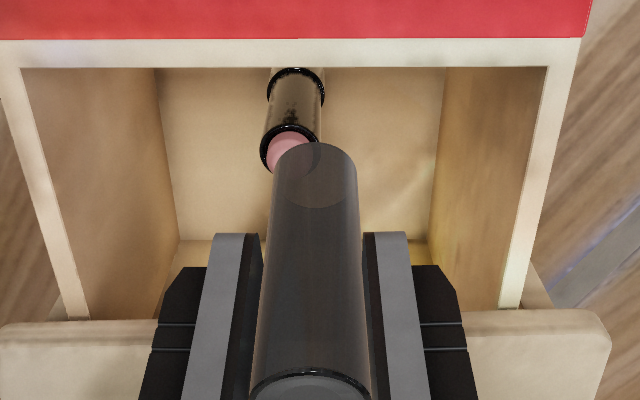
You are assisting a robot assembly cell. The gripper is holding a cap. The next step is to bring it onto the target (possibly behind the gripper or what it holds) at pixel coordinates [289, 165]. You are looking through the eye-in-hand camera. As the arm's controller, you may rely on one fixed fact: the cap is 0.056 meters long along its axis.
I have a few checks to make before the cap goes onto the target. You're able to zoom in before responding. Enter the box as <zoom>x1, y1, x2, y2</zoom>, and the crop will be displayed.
<zoom>230, 60, 450, 280</zoom>
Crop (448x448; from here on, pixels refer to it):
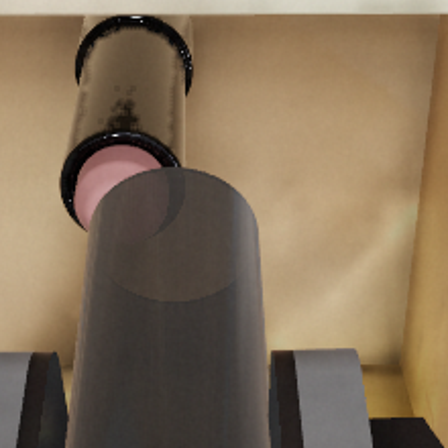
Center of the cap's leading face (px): [173, 238]
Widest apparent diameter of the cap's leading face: 170 px
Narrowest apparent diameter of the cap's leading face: 136 px
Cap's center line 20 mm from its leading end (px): [170, 363]
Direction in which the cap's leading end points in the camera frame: [0.01, -0.63, 0.78]
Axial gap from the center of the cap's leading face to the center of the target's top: 13.7 mm
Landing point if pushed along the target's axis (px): [173, 181]

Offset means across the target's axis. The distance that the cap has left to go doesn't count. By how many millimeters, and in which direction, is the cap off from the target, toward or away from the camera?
4.8 mm toward the camera

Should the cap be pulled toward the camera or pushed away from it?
pushed

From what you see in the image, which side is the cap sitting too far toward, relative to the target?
The right

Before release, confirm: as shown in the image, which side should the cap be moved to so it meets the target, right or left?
Left

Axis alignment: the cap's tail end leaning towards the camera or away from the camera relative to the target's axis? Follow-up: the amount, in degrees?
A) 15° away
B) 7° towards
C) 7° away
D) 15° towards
C
